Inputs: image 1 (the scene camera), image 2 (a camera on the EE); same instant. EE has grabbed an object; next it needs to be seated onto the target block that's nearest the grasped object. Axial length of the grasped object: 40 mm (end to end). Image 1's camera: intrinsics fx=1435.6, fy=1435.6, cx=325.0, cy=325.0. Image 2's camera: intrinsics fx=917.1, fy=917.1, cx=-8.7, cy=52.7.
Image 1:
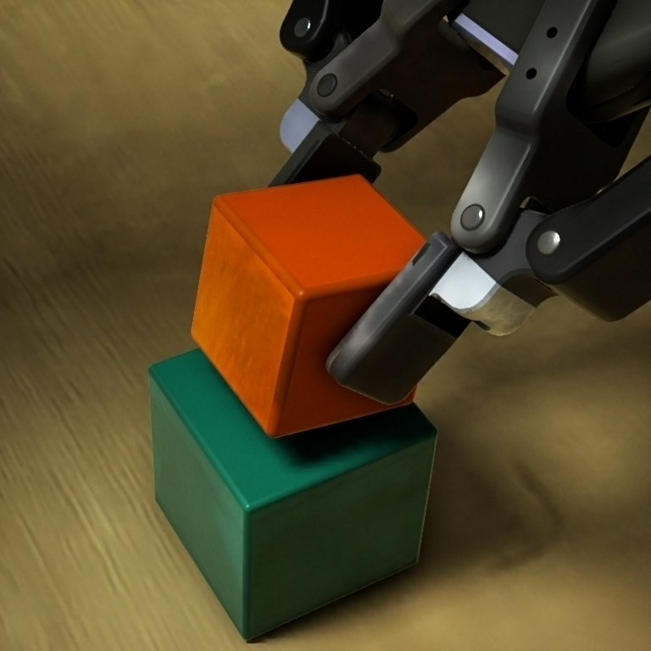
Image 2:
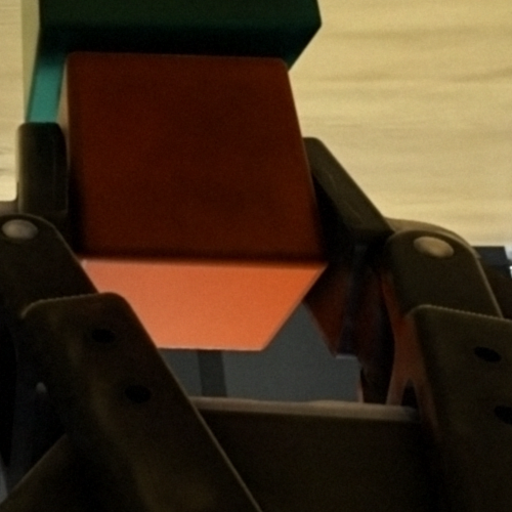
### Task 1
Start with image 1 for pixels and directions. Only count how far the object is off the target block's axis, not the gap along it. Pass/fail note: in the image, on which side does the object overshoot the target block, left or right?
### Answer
Right

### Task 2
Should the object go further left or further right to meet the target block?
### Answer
left

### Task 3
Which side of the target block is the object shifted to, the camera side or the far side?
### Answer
The far side, 2 mm.

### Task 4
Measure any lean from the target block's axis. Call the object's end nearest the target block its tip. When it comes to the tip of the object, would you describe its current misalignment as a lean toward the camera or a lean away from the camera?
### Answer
Toward

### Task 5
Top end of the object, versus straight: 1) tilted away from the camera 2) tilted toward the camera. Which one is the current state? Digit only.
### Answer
1

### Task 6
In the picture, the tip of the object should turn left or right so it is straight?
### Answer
right

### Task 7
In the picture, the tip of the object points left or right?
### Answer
left

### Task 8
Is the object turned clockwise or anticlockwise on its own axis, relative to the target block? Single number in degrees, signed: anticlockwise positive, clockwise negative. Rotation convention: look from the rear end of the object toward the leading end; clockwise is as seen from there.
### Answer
0.0
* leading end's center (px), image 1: (300, 371)
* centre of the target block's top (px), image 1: (291, 396)
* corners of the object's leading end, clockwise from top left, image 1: (187, 337), (328, 308), (415, 406), (269, 443)
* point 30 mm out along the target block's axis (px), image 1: (295, 301)
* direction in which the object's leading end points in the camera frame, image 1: [-0.19, 0.79, 0.58]
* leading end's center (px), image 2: (158, 110)
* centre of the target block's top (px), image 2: (156, 86)
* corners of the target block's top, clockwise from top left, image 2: (38, 27), (326, 26), (248, 132), (23, 134)
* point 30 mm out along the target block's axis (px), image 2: (172, 234)
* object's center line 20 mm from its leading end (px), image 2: (168, 203)
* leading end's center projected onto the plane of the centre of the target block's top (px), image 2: (155, 81)
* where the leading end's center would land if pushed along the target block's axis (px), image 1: (299, 390)
